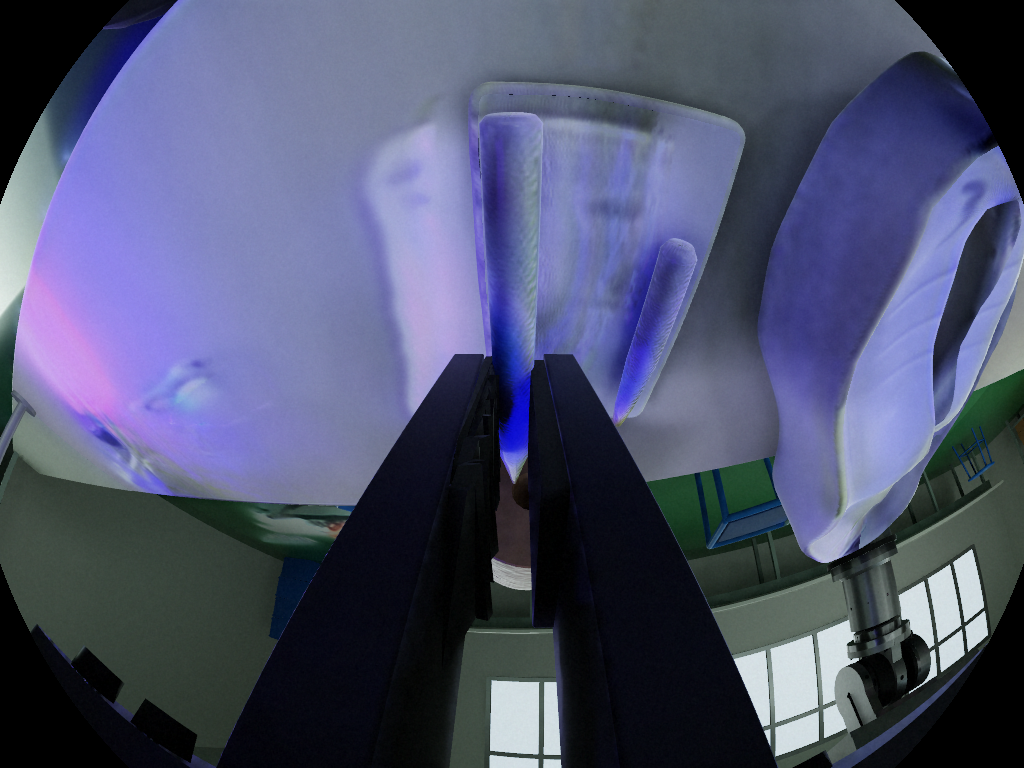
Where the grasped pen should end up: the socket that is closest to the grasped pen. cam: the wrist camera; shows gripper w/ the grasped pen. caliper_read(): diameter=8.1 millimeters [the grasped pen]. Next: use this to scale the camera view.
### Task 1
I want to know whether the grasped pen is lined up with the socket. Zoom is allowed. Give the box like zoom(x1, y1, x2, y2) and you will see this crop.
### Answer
zoom(440, 410, 580, 550)
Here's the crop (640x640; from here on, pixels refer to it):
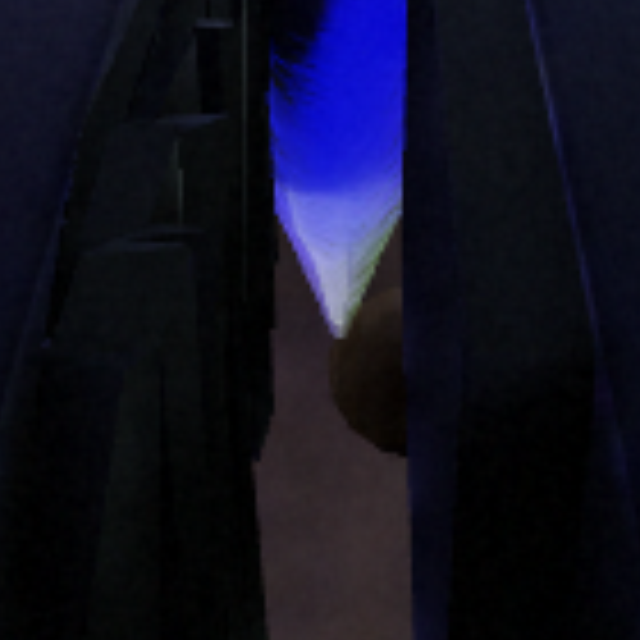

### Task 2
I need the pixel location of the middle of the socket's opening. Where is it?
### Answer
(424, 370)

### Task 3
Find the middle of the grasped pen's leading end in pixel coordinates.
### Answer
(339, 330)

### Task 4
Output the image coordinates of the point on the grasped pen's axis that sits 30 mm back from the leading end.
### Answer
(337, 88)

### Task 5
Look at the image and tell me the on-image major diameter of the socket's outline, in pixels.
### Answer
193 px

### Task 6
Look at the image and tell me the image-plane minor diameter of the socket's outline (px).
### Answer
174 px

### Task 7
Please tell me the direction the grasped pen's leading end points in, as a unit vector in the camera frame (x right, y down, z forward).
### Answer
[0.01, 0.65, 0.76]

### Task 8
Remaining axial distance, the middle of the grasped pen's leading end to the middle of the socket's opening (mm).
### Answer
1.0 mm

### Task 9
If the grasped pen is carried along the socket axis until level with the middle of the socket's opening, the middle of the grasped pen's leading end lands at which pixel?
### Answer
(339, 336)

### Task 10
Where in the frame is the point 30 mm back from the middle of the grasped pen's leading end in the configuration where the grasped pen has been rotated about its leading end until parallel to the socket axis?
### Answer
(346, 99)

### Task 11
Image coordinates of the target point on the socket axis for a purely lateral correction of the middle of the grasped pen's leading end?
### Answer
(425, 364)

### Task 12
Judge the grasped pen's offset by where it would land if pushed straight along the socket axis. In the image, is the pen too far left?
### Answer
Yes

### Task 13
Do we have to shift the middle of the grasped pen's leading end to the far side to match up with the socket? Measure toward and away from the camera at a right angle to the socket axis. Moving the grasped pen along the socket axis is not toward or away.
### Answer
No

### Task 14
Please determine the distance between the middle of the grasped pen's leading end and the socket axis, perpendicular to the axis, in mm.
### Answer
6.4 mm
